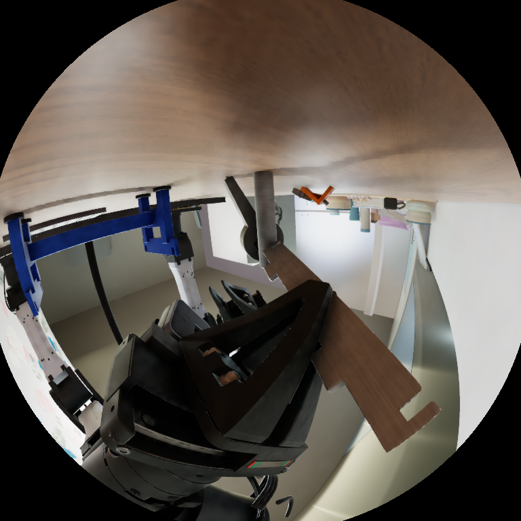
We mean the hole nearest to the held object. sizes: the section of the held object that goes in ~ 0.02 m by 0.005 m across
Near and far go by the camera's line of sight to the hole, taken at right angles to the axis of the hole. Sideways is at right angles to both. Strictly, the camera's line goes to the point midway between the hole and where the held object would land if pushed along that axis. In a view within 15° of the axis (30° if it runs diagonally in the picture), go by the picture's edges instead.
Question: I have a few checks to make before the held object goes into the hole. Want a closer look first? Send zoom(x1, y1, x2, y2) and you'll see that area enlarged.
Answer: zoom(230, 200, 330, 300)
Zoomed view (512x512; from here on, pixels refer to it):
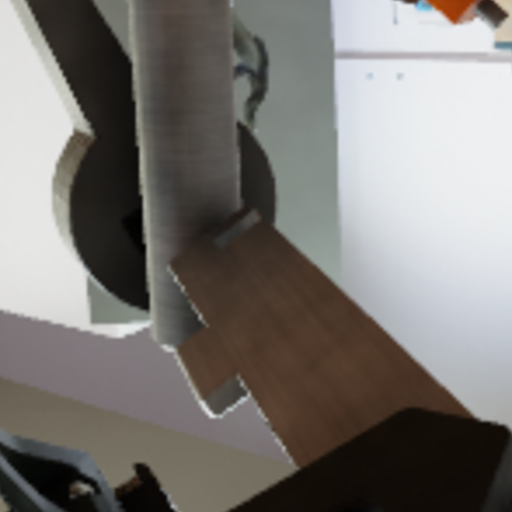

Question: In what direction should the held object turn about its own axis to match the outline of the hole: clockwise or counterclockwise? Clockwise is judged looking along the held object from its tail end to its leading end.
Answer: clockwise

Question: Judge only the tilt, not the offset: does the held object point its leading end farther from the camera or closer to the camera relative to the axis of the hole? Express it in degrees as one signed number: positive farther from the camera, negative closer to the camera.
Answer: 1.7

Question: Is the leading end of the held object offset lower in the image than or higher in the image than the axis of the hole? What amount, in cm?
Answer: 0.19 cm lower

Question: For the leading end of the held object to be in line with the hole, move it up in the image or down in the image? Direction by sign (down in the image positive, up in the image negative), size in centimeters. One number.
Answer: -0.19

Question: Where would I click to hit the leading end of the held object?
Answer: (213, 242)

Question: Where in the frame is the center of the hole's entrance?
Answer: (176, 209)

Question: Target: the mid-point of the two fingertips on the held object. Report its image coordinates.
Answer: (464, 471)

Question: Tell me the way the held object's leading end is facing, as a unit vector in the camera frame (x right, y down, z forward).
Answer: [-0.19, -0.35, 0.92]

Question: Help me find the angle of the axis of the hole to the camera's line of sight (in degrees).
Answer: 19.9

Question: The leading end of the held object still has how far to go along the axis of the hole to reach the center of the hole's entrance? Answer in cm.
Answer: 2.79 cm

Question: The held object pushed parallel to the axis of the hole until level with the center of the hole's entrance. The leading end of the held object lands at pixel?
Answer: (172, 216)
